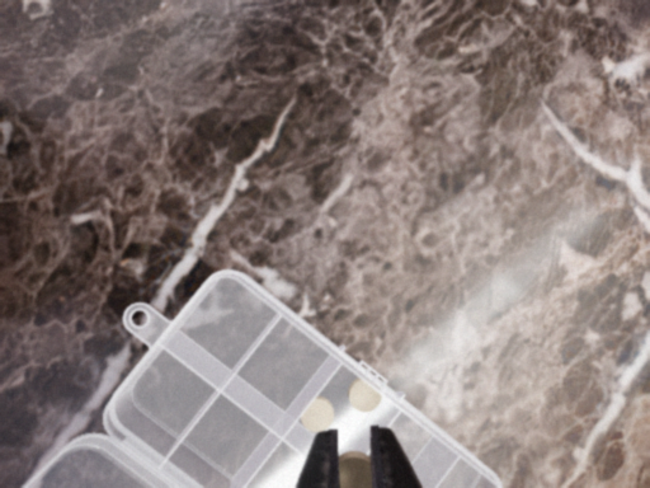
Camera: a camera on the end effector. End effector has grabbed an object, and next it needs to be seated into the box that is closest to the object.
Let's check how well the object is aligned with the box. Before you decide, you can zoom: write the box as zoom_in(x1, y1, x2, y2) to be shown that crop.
zoom_in(250, 288, 450, 488)
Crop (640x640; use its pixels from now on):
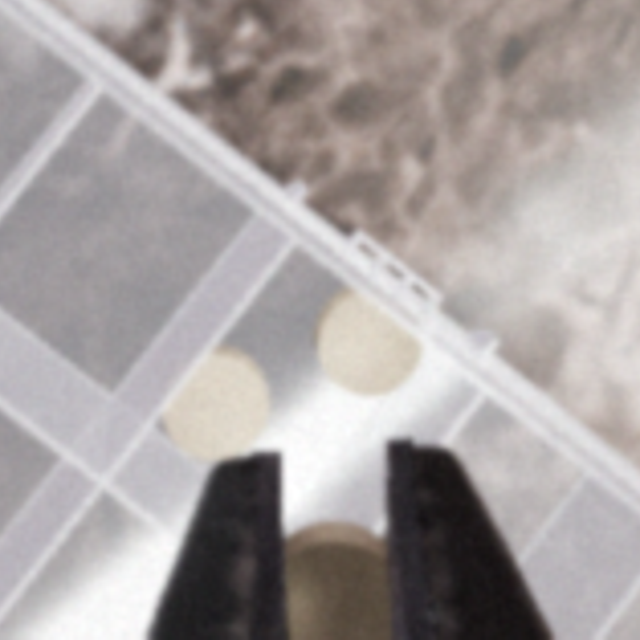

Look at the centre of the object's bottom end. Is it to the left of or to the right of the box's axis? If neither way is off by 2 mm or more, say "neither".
neither

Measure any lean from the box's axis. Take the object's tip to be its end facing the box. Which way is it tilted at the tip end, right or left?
right

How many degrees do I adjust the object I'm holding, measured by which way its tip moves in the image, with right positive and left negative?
-6.5°

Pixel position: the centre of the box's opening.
(296, 436)

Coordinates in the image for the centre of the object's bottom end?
(334, 582)

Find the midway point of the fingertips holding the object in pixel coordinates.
(331, 515)

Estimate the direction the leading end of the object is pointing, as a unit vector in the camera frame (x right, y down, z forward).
[0.05, -0.04, 1.00]

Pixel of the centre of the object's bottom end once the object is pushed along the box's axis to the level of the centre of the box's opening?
(301, 435)

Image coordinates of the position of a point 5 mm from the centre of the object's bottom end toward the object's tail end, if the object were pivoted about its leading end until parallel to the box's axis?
(343, 621)

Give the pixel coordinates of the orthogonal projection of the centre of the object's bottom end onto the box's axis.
(329, 583)
